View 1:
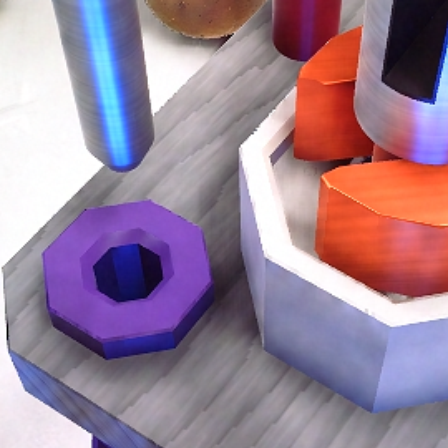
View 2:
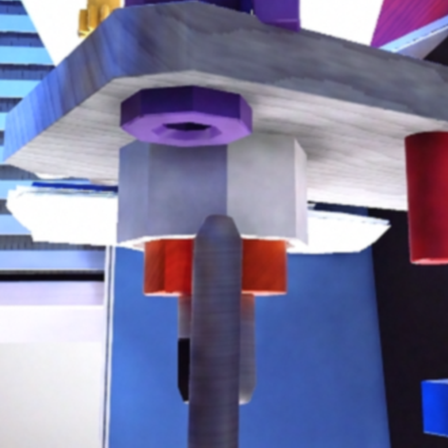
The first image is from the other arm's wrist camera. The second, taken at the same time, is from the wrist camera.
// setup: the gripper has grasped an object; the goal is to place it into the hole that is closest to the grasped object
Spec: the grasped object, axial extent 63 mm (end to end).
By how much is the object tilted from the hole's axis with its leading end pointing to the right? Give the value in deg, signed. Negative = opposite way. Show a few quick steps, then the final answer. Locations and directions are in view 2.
Leading end at (218, 215)
30 mm back along its center line: (213, 432)
If it were straight, that would be at (217, 432)
The difference has a component of 4.4 px to the left
At about 7.31 px/mm, that's 4.4 / 7.31 = 0.6 mm
Its back end leans asin(0.6 / 30) = 1° that way, so its leading end points to the right
Answer: 1
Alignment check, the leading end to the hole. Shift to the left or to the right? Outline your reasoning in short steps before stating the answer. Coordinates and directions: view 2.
Leading end at (218, 215), hole at (187, 131)
Gap along the axis ≈ 12.5 mm
Pushed straight in, it lands at (219, 132)
Its miss has a component of 32.3 px to the right
Scale that way ≈ 6.77 px/mm
Offset = 32.3 / 6.77 = 4.8 mm
Answer: left
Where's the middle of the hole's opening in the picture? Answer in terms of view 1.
(126, 266)
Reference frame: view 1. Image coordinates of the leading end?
(123, 158)
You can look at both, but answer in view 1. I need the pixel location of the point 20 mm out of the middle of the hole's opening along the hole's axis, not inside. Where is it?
(102, 144)
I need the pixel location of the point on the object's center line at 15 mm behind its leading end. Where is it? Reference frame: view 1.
(103, 49)
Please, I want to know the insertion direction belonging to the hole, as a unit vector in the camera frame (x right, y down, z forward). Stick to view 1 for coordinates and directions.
[-0.02, 0.54, 0.84]
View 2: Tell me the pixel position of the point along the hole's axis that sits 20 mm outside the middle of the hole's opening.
(185, 267)
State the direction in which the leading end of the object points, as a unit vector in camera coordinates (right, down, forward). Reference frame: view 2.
[0.01, -0.98, 0.19]
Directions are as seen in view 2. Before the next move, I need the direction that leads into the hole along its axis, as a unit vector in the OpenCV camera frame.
[-0.01, -0.98, 0.20]
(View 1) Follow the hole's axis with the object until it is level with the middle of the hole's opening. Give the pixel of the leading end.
(136, 231)
